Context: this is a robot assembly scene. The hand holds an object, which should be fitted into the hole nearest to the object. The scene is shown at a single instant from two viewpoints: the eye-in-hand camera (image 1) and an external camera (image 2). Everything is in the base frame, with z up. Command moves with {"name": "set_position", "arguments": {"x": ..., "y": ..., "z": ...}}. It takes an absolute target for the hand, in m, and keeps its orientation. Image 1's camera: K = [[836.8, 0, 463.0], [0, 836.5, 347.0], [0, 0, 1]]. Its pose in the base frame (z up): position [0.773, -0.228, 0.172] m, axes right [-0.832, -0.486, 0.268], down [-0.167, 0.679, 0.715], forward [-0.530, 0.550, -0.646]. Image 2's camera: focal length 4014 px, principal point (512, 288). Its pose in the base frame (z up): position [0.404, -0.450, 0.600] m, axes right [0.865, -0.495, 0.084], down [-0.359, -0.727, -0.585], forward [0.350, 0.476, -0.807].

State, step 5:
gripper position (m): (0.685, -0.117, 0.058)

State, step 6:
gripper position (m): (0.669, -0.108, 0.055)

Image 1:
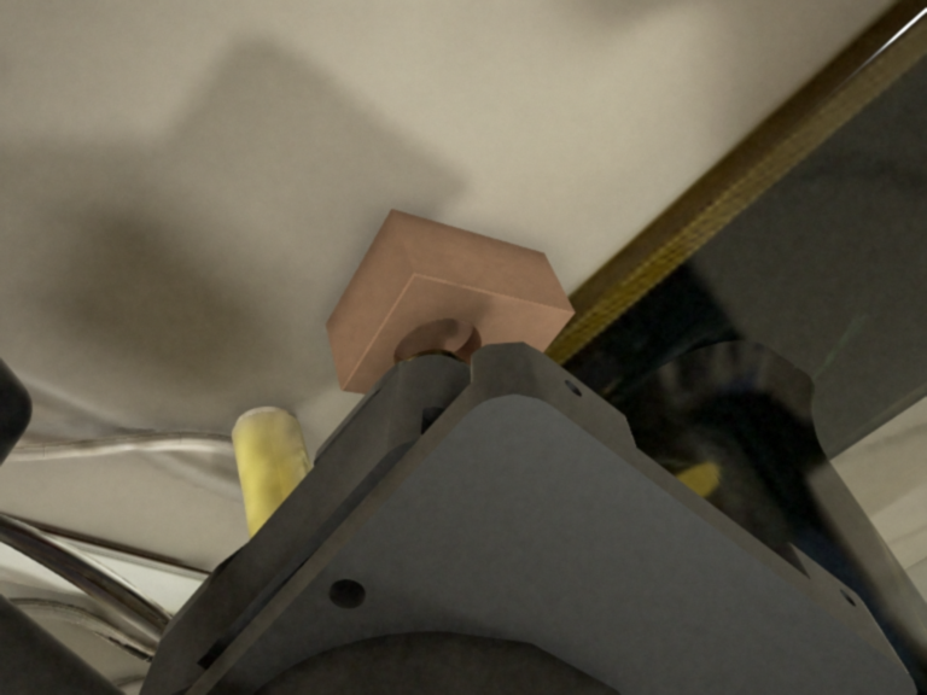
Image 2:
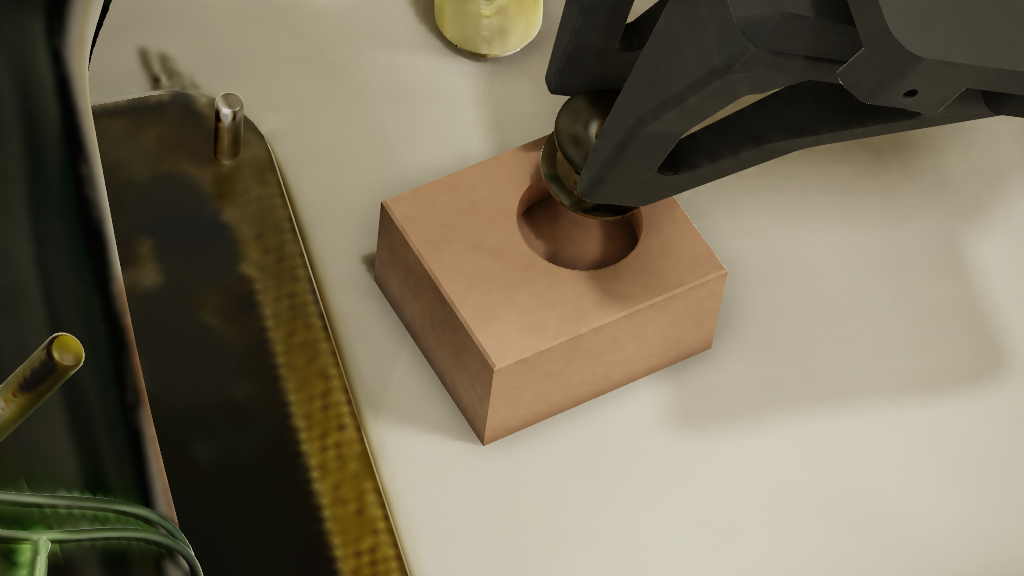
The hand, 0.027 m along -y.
{"name": "set_position", "arguments": {"x": 0.669, "y": -0.135, "z": 0.055}}
